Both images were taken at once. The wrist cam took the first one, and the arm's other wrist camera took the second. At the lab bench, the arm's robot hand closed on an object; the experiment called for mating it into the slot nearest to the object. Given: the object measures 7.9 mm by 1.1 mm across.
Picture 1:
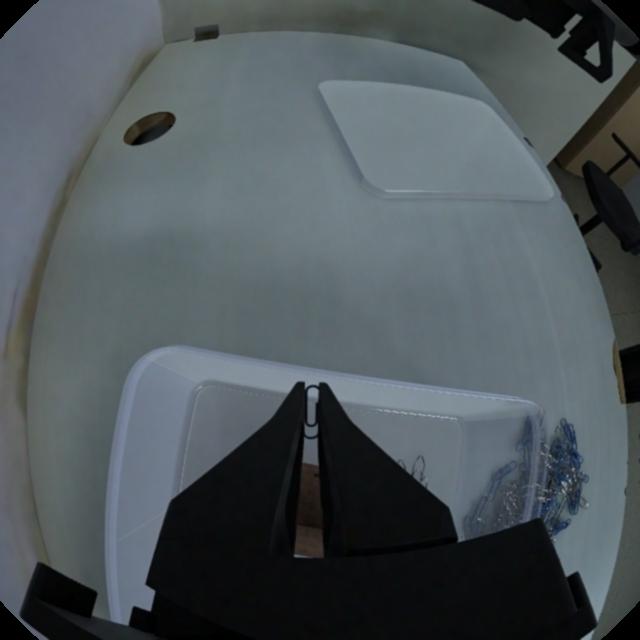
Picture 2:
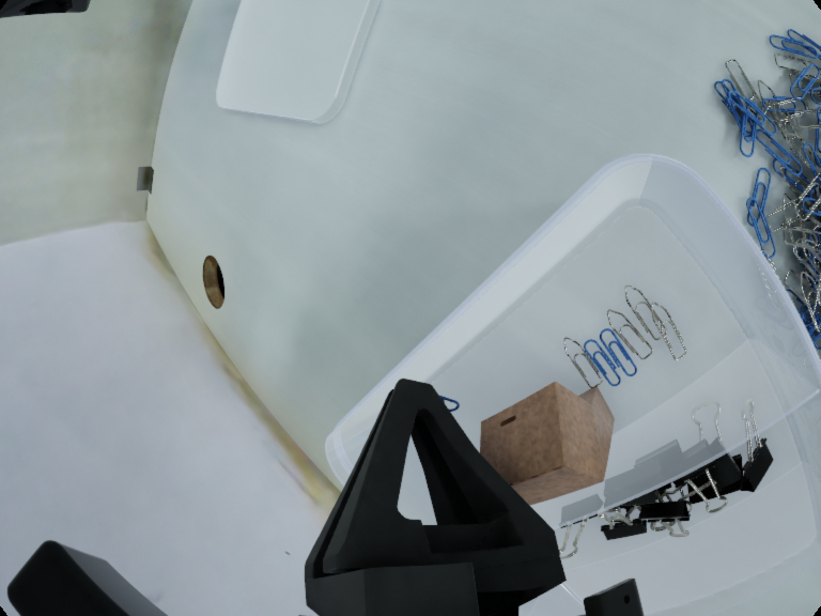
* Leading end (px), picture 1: [311, 438]
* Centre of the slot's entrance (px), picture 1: [323, 476]
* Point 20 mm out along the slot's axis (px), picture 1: [332, 446]
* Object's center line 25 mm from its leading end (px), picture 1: [311, 391]
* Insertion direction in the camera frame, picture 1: [-0.20, 0.93, 0.29]
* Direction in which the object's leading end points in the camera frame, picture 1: [-0.03, 0.95, 0.32]
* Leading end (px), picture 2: [458, 408]
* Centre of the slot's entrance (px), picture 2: [508, 421]
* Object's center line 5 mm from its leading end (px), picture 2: [447, 404]
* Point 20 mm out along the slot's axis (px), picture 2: [474, 403]
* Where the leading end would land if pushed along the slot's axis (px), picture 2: [492, 424]
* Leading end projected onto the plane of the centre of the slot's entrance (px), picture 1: [303, 469]
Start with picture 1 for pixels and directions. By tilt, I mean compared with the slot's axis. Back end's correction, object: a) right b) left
a
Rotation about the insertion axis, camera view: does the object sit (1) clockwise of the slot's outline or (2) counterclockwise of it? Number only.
2
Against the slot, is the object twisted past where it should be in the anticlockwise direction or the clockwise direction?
anticlockwise
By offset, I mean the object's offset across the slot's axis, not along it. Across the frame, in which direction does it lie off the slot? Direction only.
left
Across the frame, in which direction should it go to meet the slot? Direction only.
right
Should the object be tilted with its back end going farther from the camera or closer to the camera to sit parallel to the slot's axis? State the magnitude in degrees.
Farther, 3°
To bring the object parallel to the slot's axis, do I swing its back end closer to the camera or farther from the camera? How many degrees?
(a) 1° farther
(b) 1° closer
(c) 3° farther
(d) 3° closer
c
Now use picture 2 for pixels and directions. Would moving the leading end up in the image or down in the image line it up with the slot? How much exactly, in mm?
Up, 4.6 mm
